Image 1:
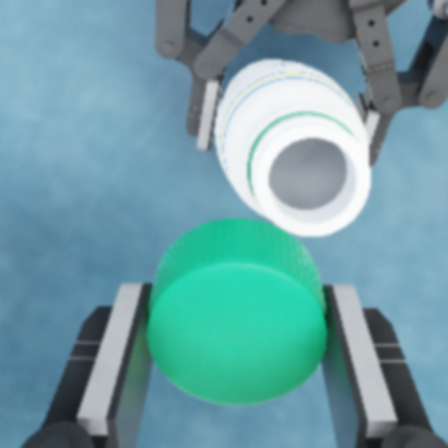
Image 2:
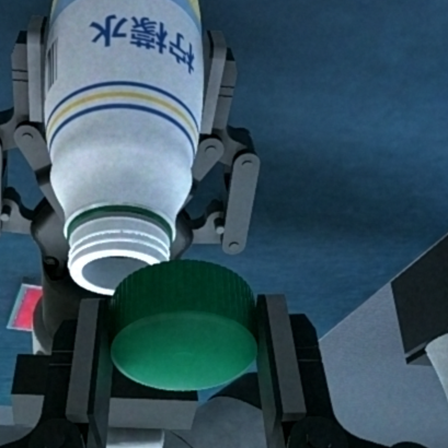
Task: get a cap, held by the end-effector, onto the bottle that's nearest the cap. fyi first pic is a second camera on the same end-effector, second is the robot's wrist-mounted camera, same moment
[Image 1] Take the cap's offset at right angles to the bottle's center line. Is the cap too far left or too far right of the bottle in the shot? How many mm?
Left, 26.1 mm
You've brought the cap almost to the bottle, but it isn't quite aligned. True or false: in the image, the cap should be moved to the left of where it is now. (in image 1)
False
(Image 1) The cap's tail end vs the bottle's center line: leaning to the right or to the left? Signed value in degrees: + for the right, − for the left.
-3
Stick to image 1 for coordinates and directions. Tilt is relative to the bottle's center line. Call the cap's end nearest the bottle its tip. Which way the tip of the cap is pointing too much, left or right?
It points too much to the right.
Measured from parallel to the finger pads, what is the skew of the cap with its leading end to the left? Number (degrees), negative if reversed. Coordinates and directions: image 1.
0
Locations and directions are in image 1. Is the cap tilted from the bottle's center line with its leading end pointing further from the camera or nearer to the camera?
Nearer
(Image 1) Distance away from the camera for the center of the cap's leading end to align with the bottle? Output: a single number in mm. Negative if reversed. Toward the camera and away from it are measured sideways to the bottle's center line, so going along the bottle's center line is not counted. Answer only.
-16.7
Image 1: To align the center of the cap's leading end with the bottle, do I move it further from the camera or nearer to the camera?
Nearer
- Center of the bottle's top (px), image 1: (312,181)
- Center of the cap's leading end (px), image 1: (237,289)
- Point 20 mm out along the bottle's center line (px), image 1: (323,201)
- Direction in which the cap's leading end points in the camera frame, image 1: [0.02, -0.33, 0.94]
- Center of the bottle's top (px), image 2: (118,274)
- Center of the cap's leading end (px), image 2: (181,307)
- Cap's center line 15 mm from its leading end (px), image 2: (183,350)
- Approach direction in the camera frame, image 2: [0.02, -0.90, 0.44]
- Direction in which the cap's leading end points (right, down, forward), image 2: [0.03, -0.78, 0.63]
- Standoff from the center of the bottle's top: 23.3 mm
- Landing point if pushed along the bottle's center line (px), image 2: (180,238)
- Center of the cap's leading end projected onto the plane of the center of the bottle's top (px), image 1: (237,253)
